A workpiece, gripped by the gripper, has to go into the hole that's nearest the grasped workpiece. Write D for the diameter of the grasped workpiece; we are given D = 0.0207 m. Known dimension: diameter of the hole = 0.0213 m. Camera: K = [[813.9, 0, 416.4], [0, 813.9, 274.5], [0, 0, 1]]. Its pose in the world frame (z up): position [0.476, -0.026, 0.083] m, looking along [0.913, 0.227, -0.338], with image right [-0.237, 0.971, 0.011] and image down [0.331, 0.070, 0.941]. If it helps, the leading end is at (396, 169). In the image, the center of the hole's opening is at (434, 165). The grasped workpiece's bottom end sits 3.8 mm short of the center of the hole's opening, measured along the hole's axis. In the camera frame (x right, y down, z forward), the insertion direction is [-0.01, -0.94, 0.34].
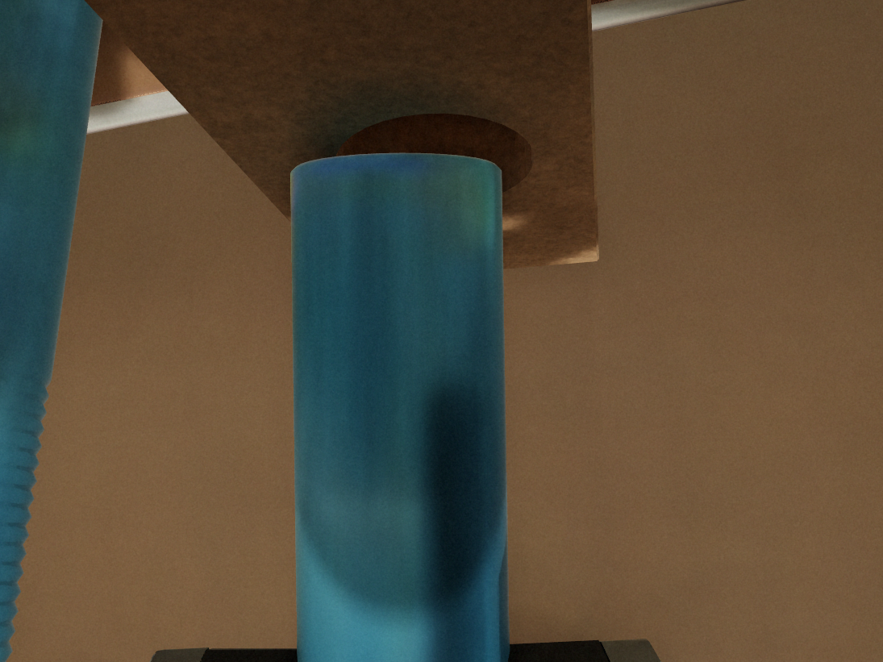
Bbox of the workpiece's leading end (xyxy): [290, 152, 501, 182]
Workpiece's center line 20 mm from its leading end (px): (399, 371)
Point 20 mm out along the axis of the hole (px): (438, 344)
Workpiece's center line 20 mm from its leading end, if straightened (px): (396, 367)
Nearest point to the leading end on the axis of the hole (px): (435, 197)

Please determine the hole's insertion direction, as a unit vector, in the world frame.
[0.00, 0.00, -1.00]

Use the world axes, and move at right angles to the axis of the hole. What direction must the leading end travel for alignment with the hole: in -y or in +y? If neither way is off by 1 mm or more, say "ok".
+y

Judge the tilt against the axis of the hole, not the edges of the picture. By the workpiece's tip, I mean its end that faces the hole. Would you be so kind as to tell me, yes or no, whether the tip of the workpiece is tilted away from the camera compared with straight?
No

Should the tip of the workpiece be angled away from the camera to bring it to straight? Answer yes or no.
yes

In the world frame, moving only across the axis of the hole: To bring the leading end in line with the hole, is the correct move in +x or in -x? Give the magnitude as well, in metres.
0.0055 m +x

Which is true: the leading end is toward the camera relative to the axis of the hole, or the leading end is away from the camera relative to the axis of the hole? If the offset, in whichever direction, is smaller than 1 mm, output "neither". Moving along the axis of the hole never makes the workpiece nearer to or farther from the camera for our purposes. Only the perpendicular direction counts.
Toward

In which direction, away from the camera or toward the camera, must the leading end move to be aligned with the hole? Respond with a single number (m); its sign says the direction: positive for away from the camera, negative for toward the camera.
0.0067

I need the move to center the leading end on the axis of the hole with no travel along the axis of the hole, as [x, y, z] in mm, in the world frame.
[5.5, 5.5, 0.0]

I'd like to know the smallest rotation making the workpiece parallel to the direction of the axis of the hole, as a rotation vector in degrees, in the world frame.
[5, -18, 0]
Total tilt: 19.1°
